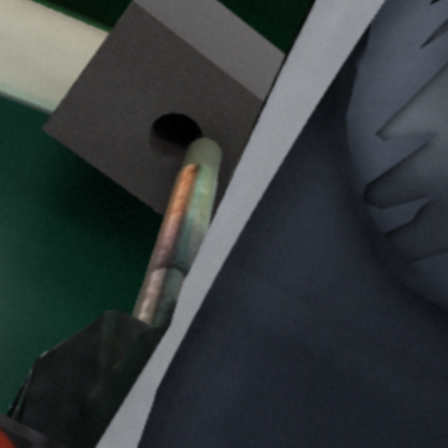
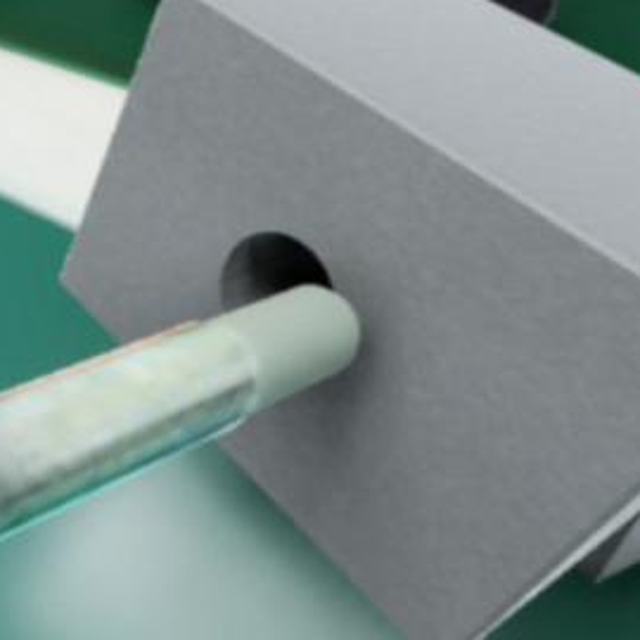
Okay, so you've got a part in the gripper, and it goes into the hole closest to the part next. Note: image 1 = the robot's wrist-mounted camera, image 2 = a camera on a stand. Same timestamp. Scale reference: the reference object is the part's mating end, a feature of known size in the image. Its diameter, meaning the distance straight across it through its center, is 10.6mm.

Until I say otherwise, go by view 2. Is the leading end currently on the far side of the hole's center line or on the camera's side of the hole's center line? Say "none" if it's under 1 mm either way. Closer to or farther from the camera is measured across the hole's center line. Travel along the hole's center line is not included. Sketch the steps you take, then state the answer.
View 2: leading end at (323, 326), hole at (274, 298)
View 1: leading end at (204, 151), hole at (175, 139)
Let g be the gap along the axis, d the offset away from view 2's camera, and s the offset downward in view 2
s ≈ 4.7 mm
In view 2 it looks -3.6 mm out along the axis: 0.63 g + 0.77 d - 0.03 s = -3.6
In view 1 it looks 8.8 mm across the axis (right is positive): -0.77 d + 0.64 s = 8.8
Solving: g = 3.7 mm, d = -7.5 mm
=> camera's side
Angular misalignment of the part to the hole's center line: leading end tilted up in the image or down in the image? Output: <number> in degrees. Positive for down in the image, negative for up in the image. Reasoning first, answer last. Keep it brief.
Leading end at (323, 326)
30 mm back along its center line: (118, 413)
If it were straight, that would be at (117, 404)
The difference has a component of 8.5 px down in the image
At about 11.46 px/mm, that's 8.5 / 11.46 = 0.7 mm
Its rear end leans asin(0.7 / 30) = 1° that way, so its leading end points up in the image
=> -1
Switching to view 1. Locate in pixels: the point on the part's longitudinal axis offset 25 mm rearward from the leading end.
(193, 195)
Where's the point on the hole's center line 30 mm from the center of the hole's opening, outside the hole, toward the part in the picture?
(158, 186)
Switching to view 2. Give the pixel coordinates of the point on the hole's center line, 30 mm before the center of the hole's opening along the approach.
(80, 363)
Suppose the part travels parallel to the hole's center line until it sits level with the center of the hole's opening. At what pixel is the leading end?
(343, 318)
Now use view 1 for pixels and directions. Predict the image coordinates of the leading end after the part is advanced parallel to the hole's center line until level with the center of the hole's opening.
(206, 146)
